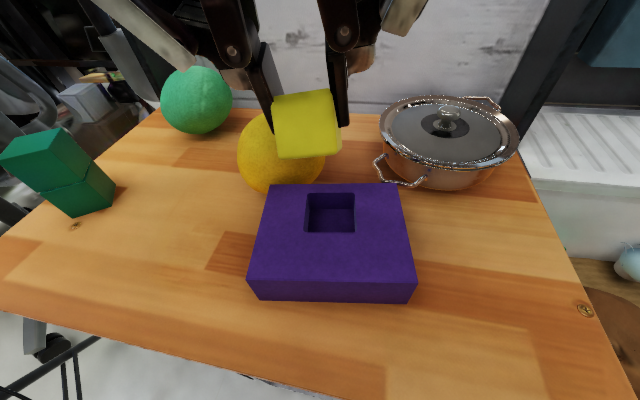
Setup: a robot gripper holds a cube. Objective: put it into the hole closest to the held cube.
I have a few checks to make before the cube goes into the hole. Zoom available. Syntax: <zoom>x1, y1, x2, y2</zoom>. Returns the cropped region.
<zoom>180, 40, 430, 290</zoom>
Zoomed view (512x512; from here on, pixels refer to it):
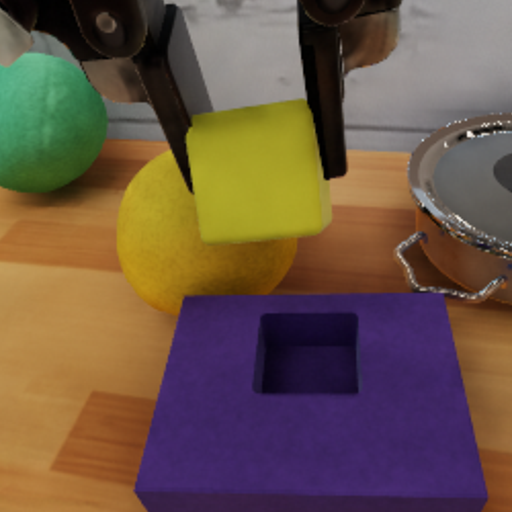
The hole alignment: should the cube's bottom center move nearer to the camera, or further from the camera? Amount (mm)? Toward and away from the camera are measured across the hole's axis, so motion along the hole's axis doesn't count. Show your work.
Bottom at (272, 235), hole at (307, 350)
Gap along the axis ≈ 34.0 mm
Pushed straight in, it lands at (282, 323)
Its miss has a component of 29.5 px further from the camera
Scale that way ≈ 2.53 px/mm
Offset = 29.5 / 2.53 = 11.7 mm
So: nearer, 11.7 mm
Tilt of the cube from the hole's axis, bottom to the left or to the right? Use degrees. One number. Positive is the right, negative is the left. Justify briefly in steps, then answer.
Bottom at (272, 235)
20 mm back along its center line: (262, 153)
If it were straight, that would be at (264, 165)
The difference has a component of 2.5 px to the left
At about 4.21 px/mm, that's 2.5 / 4.21 = 0.6 mm
Its tail end leans asin(0.6 / 20) = 2° that way, so its bottom points to the right
So: 2
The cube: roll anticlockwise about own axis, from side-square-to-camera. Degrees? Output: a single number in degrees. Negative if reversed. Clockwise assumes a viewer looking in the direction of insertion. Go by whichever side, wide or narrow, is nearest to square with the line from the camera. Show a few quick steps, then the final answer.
Across its bottom, its midline runs from (219, 240) to (328, 229)
Square to the camera, that would run from (216, 241) to (328, 228)
So it's rolled about 12° clockwise
So: -12
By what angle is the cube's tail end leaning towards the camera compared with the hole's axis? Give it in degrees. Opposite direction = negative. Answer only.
-33
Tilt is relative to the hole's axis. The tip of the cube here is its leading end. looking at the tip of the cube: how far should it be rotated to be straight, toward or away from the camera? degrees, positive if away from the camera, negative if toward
+33°
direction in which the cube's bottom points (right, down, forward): [0.11, 0.96, 0.26]
